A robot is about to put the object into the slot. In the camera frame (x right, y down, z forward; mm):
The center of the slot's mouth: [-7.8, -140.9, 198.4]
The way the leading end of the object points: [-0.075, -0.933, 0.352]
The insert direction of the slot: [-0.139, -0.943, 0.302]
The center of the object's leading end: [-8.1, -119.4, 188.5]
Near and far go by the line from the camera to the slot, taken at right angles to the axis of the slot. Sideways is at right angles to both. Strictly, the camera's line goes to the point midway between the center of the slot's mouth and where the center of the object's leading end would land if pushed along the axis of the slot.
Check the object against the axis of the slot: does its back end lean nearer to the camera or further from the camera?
Nearer

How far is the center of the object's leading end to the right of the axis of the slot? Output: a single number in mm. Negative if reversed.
-3.1

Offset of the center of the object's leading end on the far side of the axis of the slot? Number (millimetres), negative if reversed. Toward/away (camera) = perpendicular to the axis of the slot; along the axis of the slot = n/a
-3.3

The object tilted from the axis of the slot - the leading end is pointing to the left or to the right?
Right
